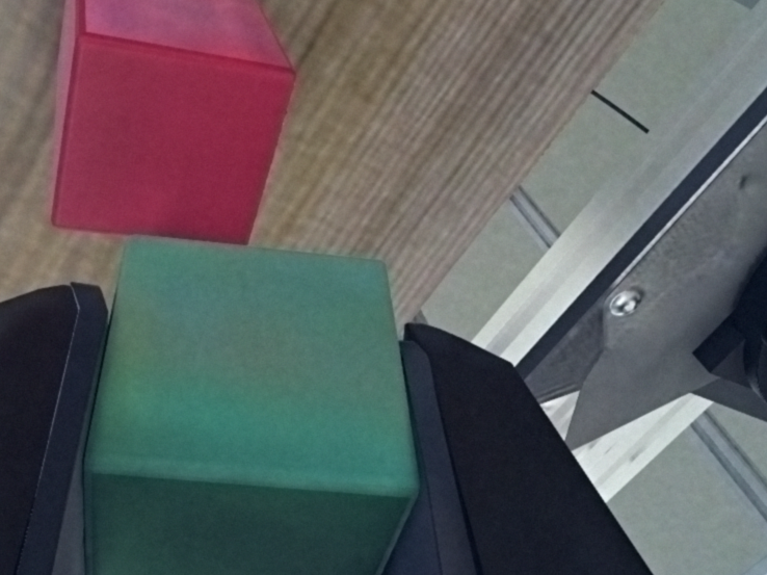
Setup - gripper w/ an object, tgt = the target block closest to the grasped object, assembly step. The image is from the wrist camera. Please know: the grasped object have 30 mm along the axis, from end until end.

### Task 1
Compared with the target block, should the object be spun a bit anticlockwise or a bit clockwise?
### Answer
clockwise
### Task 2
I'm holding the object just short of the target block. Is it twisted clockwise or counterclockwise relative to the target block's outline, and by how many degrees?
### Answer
Counterclockwise, 7.5 degrees.
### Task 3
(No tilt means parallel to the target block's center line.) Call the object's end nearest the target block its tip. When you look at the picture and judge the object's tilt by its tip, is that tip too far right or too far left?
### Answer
The tip is too far right.
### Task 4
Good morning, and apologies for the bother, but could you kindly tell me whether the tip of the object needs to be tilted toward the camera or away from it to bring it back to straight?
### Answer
Away
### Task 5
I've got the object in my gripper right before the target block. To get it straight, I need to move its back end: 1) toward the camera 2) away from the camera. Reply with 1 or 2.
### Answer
1
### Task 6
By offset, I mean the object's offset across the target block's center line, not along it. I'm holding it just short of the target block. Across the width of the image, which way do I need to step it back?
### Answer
To the left.
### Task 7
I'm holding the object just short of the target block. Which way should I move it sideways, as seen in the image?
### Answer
Left.
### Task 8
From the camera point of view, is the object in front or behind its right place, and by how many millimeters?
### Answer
Behind, 12.9 mm
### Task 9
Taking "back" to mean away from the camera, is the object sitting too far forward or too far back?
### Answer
too far back
